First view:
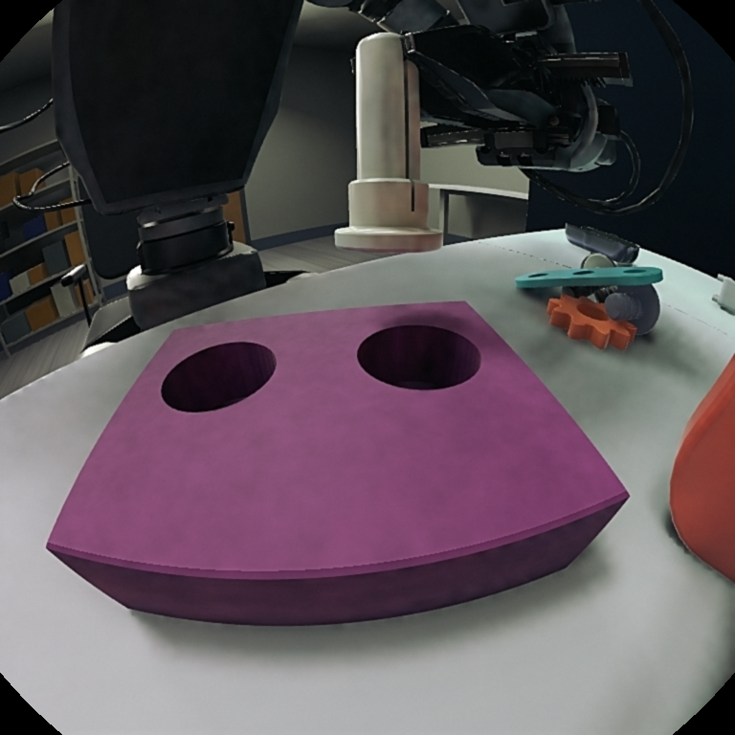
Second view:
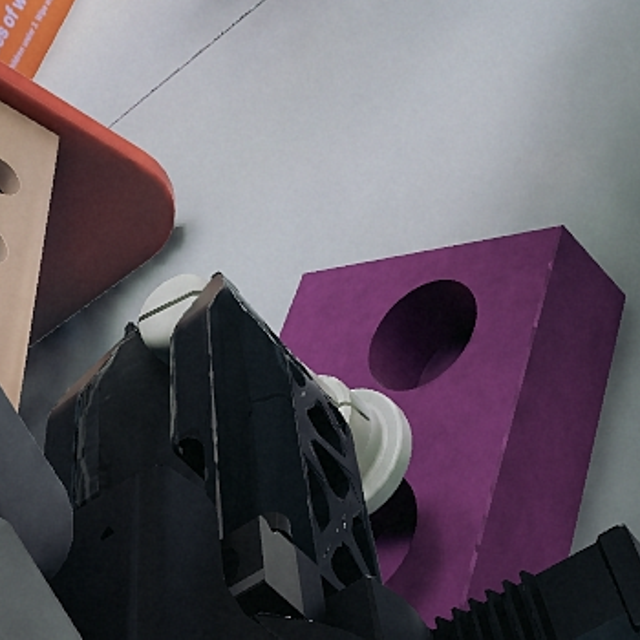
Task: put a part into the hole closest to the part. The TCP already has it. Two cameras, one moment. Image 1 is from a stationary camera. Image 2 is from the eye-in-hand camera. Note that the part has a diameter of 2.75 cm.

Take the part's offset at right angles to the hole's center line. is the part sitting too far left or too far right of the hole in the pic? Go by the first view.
too far left

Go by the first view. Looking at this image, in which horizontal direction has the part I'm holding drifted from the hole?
To the left.

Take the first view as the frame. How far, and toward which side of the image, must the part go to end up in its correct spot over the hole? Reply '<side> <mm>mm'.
right 8mm

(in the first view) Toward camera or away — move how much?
14 mm toward the camera.

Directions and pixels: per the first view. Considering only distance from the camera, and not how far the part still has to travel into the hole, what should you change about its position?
Move it closer to the camera

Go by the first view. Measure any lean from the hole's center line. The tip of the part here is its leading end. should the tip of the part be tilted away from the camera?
yes
